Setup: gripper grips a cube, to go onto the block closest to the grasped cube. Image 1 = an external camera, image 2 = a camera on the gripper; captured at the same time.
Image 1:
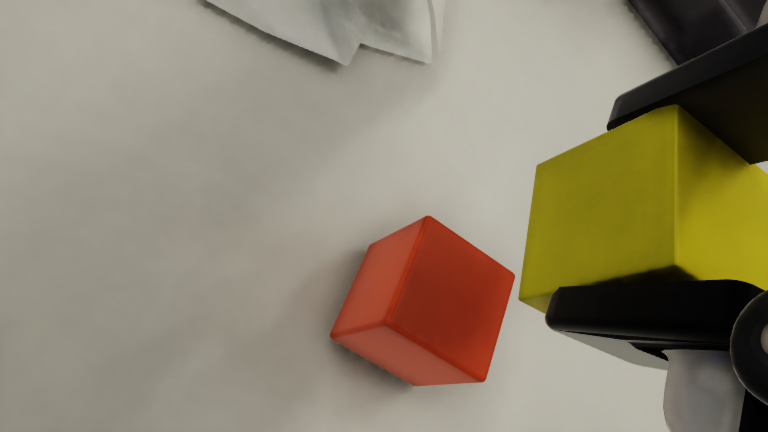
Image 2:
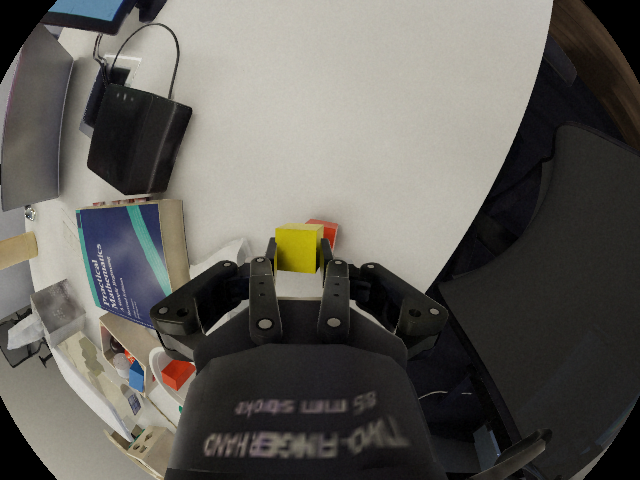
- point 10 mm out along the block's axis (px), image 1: [485, 288]
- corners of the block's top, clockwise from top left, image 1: [428, 211], [518, 273], [488, 384], [385, 322]
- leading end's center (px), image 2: [305, 242]
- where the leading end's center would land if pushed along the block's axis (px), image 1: [482, 288]
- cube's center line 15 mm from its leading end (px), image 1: [649, 241]
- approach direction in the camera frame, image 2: [0.16, -0.23, 0.96]
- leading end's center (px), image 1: [581, 260]

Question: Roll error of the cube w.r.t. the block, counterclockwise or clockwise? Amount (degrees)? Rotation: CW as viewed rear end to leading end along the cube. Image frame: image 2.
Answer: 8° counterclockwise

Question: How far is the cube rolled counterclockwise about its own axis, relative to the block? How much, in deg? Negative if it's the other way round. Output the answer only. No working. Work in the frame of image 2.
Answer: +8
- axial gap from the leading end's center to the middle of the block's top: 30.4 mm
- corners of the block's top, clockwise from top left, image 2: [303, 223], [335, 229], [330, 260], [299, 253]
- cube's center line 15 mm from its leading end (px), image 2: [300, 246]
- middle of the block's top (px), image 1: [457, 296]
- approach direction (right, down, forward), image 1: [-0.50, 0.29, 0.82]
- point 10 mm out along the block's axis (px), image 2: [315, 244]

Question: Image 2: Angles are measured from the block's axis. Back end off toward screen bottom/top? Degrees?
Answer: Toward screen top, 2°

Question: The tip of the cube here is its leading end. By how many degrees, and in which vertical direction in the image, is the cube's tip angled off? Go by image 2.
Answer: 2° down

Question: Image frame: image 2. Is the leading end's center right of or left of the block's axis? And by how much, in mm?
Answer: 4.4 mm left

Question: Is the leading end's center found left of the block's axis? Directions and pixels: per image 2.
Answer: yes

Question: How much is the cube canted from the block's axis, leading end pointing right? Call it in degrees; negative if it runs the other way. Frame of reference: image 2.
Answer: 0

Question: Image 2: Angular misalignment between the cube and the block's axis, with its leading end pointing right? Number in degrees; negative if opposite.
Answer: 0
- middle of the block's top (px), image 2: [317, 241]

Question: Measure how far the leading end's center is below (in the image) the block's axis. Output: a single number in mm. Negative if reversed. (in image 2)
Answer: -6.8

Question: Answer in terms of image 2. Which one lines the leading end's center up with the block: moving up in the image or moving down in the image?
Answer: down
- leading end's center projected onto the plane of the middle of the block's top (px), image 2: [312, 234]

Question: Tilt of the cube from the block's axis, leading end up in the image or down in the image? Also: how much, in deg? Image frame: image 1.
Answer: 1° up
